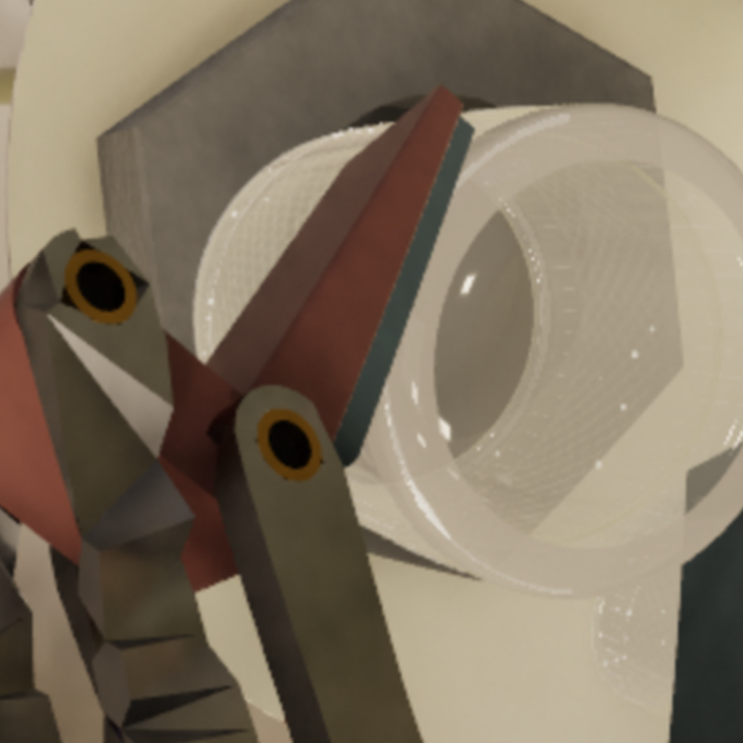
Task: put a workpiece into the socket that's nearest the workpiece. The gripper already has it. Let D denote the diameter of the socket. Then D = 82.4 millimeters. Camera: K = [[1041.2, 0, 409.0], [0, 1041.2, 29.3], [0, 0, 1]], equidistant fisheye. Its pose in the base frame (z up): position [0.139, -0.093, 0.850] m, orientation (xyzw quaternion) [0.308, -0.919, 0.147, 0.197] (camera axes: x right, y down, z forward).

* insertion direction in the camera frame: [-0.45, 0.15, 0.88]
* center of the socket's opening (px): [447, 269]
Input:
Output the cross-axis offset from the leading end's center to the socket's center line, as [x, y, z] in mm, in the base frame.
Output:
[-13.2, -20.3, 0.0]
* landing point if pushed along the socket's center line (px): [359, 312]
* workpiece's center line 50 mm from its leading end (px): [481, 336]
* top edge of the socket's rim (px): [474, 97]
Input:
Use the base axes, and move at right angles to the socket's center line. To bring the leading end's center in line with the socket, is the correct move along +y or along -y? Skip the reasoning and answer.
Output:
-y
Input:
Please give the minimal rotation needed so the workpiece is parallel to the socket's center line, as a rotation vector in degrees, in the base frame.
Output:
[1, -6, 0]
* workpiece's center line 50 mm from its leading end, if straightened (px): [504, 344]
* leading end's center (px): [379, 317]
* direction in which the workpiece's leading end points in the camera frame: [-0.37, 0.19, 0.91]
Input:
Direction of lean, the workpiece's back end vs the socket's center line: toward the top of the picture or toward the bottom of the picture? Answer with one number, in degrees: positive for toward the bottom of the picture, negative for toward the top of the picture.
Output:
-1
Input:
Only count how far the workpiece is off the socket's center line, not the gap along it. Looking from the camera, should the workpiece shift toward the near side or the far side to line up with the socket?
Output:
Far side
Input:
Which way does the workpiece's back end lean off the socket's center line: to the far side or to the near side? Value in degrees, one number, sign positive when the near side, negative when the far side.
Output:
+6
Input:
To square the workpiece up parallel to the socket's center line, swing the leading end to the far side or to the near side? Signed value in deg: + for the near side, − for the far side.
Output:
+6
